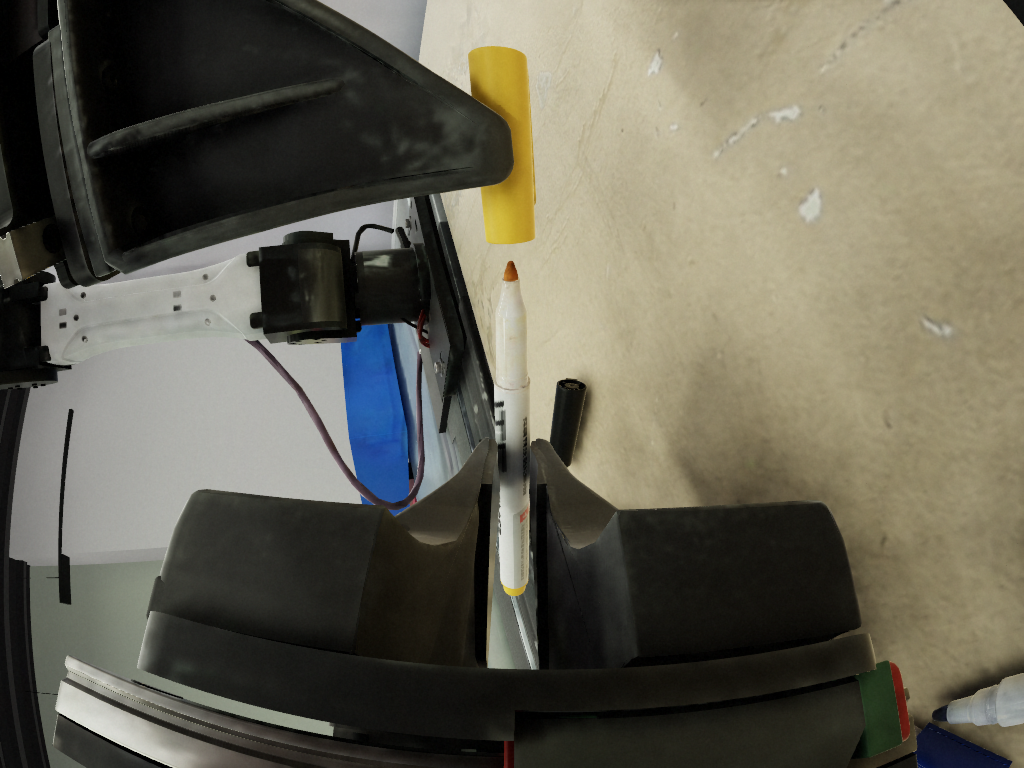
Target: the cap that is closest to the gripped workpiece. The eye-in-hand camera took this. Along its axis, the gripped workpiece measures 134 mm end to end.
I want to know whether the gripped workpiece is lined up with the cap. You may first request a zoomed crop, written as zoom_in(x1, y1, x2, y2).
zoom_in(390, 190, 570, 370)
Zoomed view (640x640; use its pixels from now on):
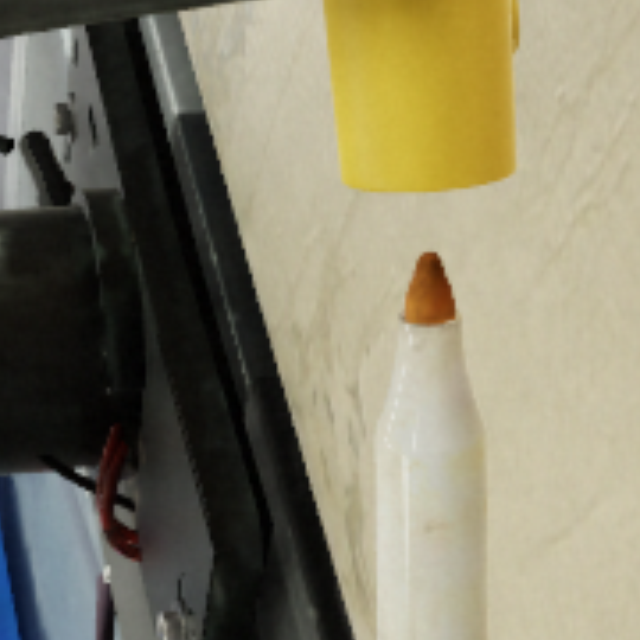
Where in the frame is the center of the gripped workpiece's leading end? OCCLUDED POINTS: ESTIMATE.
[429, 252]
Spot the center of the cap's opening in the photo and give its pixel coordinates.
[429, 174]
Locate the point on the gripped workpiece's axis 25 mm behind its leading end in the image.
[433, 576]
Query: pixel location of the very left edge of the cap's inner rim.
[352, 180]
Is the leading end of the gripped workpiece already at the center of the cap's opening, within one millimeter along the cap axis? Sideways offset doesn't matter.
No
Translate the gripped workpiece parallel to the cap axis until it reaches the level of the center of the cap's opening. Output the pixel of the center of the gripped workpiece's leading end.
[422, 152]
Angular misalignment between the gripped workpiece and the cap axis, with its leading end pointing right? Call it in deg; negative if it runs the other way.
3
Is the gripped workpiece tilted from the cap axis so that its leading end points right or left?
Right
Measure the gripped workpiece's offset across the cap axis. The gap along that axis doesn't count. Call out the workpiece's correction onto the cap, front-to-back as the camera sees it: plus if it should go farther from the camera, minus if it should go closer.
-7.8 mm
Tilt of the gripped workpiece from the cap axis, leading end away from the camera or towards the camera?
Towards
